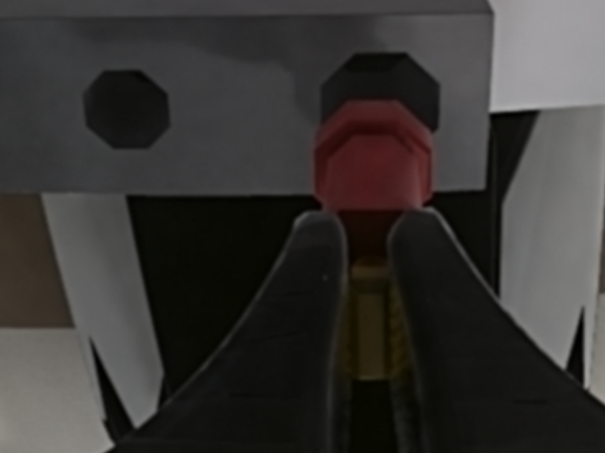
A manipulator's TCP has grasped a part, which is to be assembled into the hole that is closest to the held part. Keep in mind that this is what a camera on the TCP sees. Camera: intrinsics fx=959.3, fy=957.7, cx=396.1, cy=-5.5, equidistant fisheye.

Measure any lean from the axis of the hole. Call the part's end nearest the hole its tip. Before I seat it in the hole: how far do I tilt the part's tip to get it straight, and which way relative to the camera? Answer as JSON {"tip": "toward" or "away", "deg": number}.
{"tip": "toward", "deg": 5}
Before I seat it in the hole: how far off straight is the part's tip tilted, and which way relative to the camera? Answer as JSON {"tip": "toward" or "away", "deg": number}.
{"tip": "away", "deg": 5}
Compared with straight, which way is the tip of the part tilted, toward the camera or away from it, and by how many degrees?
Away from the camera, 5°
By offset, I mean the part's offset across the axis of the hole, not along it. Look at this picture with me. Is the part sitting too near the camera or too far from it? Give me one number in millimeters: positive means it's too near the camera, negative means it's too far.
-1.7 mm
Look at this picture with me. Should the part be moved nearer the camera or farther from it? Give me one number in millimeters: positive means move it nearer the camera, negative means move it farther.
+1.7 mm
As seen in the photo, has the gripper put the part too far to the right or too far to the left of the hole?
It has put it too far to the left.
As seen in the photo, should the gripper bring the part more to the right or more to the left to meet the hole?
It should bring it more to the right.
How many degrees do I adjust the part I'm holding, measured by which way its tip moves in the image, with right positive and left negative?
-3°
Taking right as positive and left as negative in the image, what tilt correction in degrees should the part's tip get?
-3°
